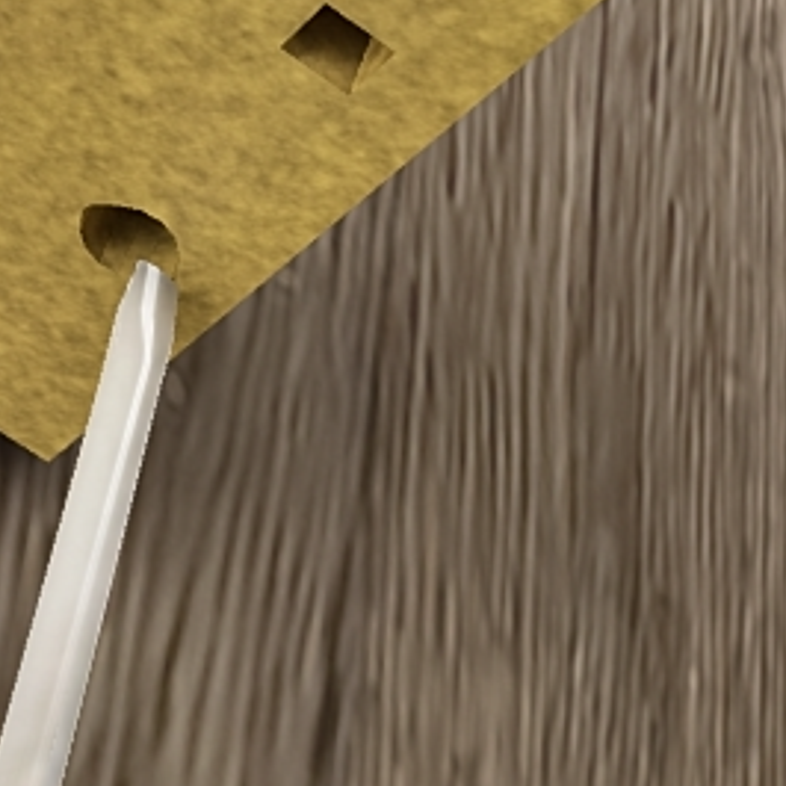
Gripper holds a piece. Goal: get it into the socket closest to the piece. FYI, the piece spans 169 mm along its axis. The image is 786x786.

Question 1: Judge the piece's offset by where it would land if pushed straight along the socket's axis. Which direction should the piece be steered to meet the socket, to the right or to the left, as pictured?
It should be steered to the left.

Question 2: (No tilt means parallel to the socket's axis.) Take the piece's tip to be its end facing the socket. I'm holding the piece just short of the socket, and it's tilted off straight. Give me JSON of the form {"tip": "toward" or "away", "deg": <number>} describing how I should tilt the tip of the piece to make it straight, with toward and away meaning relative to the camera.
{"tip": "toward", "deg": 11}

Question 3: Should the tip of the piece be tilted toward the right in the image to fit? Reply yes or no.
yes

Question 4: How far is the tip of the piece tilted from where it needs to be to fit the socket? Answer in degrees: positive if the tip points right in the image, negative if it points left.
-6°

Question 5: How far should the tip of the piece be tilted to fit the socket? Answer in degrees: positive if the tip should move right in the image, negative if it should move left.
+6°

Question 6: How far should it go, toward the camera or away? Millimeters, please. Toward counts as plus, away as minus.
+1.5 mm

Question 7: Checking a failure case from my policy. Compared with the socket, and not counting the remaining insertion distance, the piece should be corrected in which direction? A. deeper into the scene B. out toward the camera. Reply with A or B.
B
